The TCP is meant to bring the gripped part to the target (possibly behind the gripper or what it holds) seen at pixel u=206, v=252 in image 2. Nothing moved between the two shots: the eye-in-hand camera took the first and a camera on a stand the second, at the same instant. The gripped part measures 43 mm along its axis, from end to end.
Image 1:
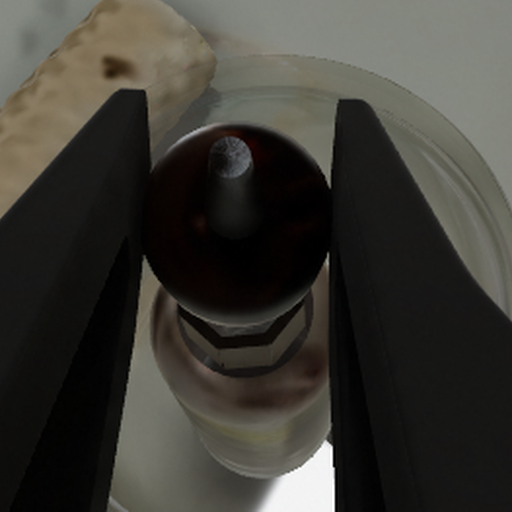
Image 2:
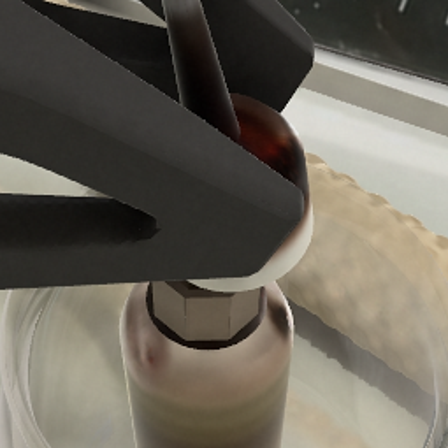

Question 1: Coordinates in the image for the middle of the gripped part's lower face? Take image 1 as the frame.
(238, 235)

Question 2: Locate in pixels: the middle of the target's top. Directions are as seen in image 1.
(240, 282)

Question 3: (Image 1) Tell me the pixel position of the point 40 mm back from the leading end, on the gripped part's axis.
(229, 162)

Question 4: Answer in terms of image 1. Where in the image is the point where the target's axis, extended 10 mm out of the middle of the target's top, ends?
(234, 256)

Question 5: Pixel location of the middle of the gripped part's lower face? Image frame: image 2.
(237, 231)

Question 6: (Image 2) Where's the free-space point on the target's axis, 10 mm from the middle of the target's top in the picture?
(207, 204)

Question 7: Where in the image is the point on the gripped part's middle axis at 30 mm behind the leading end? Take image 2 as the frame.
(197, 66)

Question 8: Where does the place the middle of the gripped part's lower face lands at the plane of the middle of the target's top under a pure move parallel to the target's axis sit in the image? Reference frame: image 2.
(236, 255)

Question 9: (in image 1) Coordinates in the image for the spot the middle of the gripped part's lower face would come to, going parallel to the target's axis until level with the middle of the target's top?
(241, 248)

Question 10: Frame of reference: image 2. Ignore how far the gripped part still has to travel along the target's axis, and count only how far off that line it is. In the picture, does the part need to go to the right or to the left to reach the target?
It needs to go to the left.

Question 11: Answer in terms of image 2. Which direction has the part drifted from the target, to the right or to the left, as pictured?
It has drifted to the right.

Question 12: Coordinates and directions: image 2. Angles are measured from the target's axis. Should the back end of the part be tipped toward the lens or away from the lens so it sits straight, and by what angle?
Away from the lens, 3°

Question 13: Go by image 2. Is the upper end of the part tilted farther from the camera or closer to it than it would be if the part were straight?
closer

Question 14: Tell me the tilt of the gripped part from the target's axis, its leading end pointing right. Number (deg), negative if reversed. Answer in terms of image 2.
10

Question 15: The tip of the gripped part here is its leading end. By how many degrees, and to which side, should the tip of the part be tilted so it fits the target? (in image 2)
10° to the left

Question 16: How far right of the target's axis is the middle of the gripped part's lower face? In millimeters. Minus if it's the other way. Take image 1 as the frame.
0.9

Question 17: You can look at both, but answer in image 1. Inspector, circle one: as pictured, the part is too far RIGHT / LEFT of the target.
Right
